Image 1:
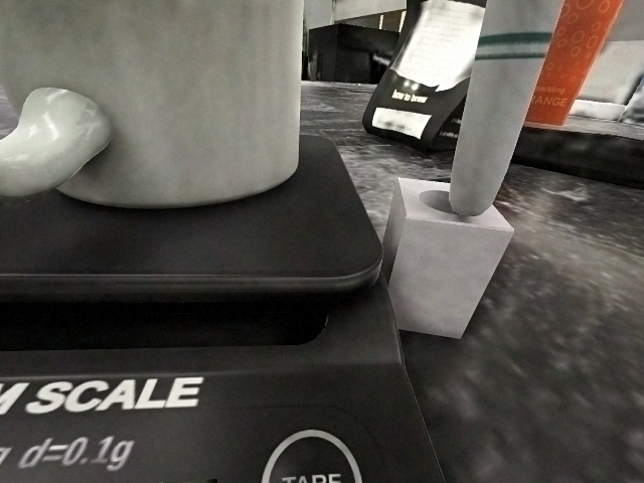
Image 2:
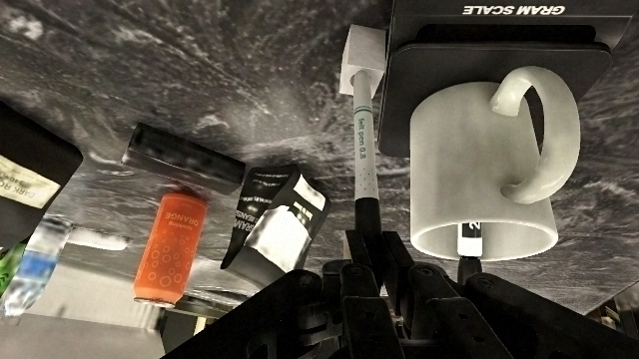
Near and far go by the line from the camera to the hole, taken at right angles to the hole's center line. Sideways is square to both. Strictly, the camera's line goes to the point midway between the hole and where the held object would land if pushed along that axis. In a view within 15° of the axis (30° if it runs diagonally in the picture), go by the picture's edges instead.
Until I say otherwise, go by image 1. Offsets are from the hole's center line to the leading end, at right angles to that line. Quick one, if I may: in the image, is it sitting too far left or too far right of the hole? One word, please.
right
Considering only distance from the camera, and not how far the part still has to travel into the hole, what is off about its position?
It is too close to the camera
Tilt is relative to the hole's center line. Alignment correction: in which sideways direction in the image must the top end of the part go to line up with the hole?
Right
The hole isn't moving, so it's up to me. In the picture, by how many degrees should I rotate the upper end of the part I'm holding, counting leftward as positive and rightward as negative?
-5.0°
